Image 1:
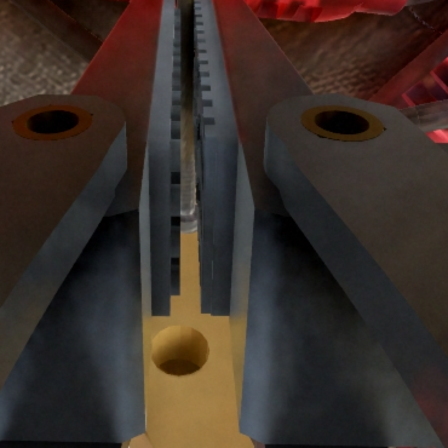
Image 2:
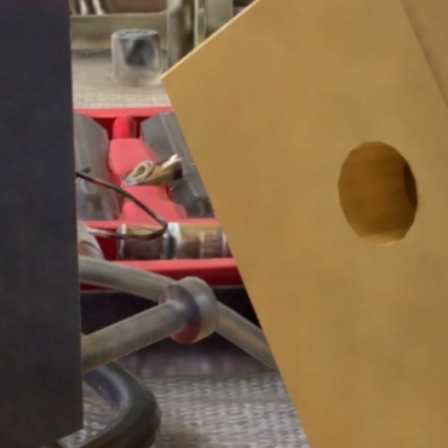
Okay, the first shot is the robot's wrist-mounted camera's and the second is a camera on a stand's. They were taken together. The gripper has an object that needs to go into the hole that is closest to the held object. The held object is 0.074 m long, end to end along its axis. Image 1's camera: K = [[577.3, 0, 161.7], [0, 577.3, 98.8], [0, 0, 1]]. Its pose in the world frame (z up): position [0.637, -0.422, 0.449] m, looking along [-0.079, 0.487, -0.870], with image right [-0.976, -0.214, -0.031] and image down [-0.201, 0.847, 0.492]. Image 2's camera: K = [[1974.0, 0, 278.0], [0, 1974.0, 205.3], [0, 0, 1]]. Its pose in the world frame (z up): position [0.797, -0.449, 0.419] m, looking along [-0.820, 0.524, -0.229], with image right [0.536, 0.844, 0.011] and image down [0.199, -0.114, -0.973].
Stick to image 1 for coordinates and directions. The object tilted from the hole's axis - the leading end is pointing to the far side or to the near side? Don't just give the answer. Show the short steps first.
Leading end at (185, 227)
30 mm back along its center line: (186, 91)
If it were straight, that would be at (190, 100)
The difference has a component of 10.1 px to the far side
At about 2.67 px/mm, that's 10.1 / 2.67 = 3.8 mm
Its back end leans asin(3.8 / 30) = 7° that way, so its leading end points to the near side
Answer: Near side
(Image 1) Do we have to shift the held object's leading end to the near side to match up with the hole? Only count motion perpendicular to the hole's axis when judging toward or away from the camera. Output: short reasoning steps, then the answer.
Image 1: leading end at (185, 227), hole at (179, 349)
Image 2: leading end at (203, 303), hole at (377, 192)
Let g be the gap along the axis, d the offset away from image 1's camera, and s the offset to the right in image 1
s ≈ 0.3 mm
In image 1 it looks 23.1 mm out along the axis: 0.6 g + 0.8 d = 23.1
In image 2 it looks 7.8 mm across the axis (down is positive): 0.94 d - 0.35 s = 7.8
Solving: g = 27.3 mm, d = 8.4 mm
Answer: Yes
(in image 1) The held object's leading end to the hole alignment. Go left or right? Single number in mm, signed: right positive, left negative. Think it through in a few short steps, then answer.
Leading end at (185, 227), hole at (179, 349)
Gap along the axis ≈ 27.1 mm
Pushed straight in, it lands at (182, 317)
Its miss has a component of 1.2 px right
Scale that way ≈ 4.51 px/mm
Offset = 1.2 / 4.51 = 0.3 mm
Answer: -0.3
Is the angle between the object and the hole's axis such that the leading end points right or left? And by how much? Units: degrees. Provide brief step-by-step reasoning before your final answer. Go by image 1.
Leading end at (185, 227)
30 mm back along its center line: (186, 91)
If it were straight, that would be at (190, 100)
The difference has a component of 3.9 px left
At about 5.49 px/mm, that's 3.9 / 5.49 = 0.7 mm
Its back end leans asin(0.7 / 30) = 1° that way, so its leading end points right
Answer: 1° right
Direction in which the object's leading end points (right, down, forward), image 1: [0.01, 0.93, 0.38]
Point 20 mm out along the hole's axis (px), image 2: (254, 219)
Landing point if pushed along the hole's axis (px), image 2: (372, 260)
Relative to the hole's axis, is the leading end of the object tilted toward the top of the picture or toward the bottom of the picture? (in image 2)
Up
